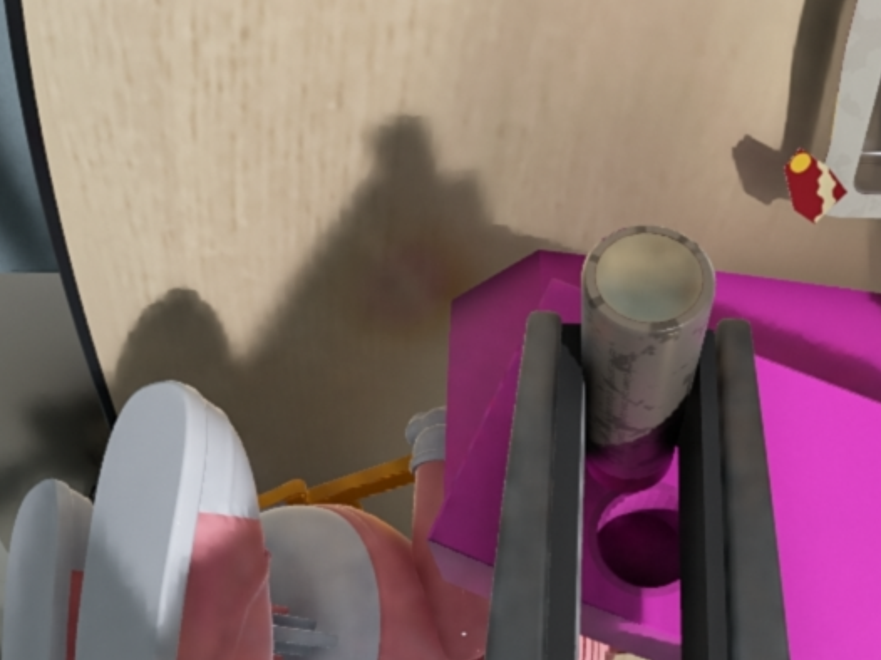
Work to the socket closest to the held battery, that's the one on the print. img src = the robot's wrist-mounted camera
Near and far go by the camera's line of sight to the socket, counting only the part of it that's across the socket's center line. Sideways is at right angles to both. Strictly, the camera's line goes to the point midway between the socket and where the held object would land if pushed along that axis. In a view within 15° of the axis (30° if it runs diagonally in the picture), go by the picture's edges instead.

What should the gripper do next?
Swing the held battery's back end 4° right, pivoting on its leading end. Move the held battery 8 mm right and 8 mm to the near side. Then guide it straight in.
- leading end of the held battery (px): (627, 454)
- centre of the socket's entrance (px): (648, 537)
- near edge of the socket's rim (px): (629, 584)
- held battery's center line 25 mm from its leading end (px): (636, 383)
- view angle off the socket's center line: 17°
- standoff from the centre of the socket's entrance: 12 mm
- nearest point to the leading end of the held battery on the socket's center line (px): (659, 517)
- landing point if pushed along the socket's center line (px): (619, 479)
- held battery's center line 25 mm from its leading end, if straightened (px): (650, 386)
